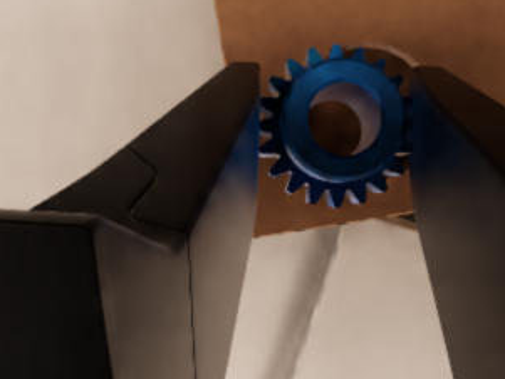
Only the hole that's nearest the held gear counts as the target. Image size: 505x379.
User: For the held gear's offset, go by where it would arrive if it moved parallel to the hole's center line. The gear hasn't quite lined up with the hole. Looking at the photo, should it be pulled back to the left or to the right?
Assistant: It should be pulled back to the right.
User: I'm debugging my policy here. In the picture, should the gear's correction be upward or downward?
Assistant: Upward
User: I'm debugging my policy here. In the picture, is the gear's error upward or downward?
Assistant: Downward
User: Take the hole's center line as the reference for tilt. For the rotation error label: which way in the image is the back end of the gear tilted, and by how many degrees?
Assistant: Right, 6°
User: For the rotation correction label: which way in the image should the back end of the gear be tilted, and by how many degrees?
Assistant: Left, 6°
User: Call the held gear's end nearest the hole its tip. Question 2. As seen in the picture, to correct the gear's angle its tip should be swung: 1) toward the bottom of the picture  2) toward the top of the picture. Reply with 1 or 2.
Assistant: 2
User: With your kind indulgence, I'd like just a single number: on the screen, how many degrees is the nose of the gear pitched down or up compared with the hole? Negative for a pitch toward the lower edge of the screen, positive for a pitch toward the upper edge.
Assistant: -6°
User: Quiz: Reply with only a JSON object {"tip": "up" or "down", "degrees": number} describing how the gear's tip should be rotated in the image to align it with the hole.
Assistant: {"tip": "up", "degrees": 6}
